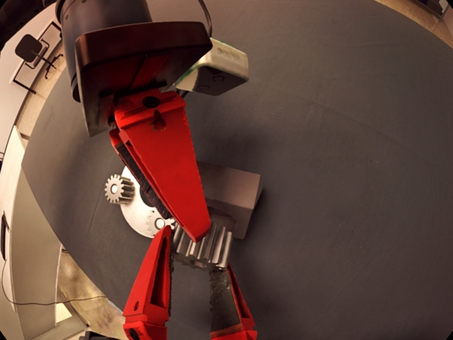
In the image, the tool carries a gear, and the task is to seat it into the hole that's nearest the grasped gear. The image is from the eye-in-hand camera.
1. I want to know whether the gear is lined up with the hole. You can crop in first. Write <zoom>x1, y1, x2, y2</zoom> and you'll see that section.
<zoom>120, 130, 290, 300</zoom>
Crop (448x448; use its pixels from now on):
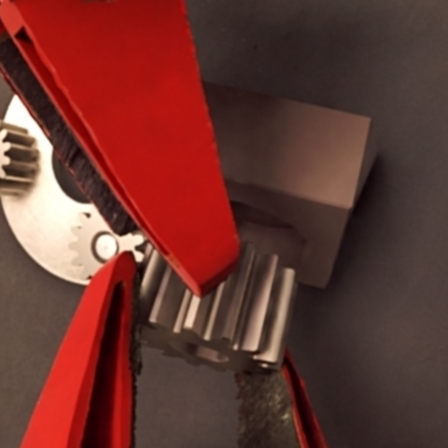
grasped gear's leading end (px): (222, 266)
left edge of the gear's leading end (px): (148, 243)
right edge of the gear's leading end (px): (296, 286)
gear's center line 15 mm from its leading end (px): (208, 316)
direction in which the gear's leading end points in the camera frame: [0.19, -0.72, 0.66]
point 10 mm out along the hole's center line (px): (233, 261)
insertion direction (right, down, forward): [0.26, -0.74, 0.62]

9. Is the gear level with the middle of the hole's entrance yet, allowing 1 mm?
no
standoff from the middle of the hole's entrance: 19.6 mm
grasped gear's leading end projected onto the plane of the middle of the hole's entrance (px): (243, 206)

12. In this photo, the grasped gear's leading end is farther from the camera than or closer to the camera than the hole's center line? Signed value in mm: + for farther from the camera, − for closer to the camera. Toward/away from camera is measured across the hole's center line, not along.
-20.3

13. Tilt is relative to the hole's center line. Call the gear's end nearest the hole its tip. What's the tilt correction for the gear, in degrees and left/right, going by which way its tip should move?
3° right

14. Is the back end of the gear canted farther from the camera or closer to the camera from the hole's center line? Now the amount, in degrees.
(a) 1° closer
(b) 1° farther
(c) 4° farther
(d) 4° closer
d

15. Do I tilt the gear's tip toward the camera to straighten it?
Yes.
